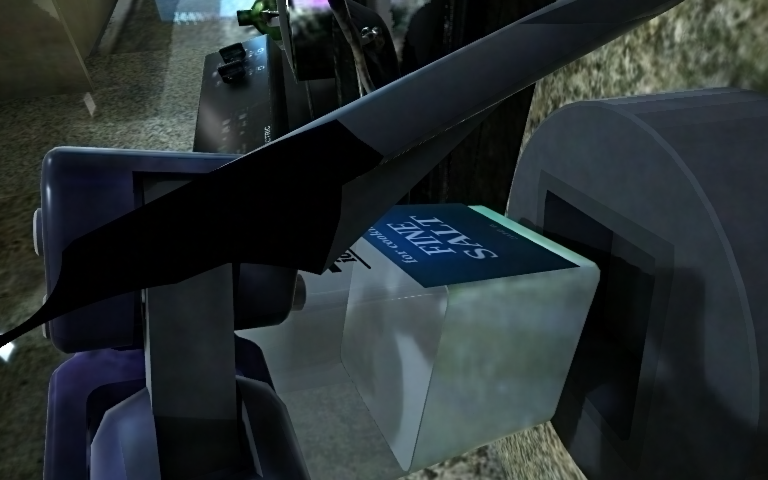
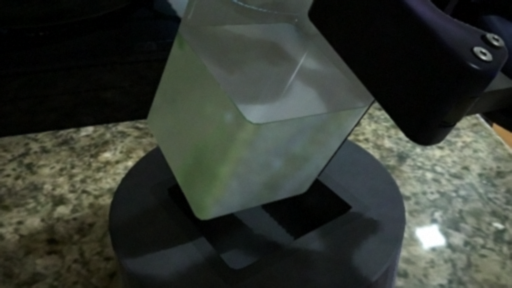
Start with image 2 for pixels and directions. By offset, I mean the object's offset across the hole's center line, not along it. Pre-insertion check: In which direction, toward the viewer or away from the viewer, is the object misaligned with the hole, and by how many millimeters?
Away from the viewer, 12 mm

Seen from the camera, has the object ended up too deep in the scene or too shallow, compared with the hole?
Too deep

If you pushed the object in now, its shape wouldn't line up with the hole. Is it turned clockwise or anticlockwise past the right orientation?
It's turned clockwise past it.

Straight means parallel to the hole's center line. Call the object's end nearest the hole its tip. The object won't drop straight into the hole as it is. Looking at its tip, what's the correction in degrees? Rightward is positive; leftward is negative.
+21°

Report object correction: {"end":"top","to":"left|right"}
{"end":"top","to":"left"}

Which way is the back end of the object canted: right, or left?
It's canted right.

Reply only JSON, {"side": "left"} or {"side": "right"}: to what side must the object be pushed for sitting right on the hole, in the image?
{"side": "right"}

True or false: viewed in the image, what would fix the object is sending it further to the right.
True

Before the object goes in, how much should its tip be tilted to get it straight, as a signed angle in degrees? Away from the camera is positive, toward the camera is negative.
-12°
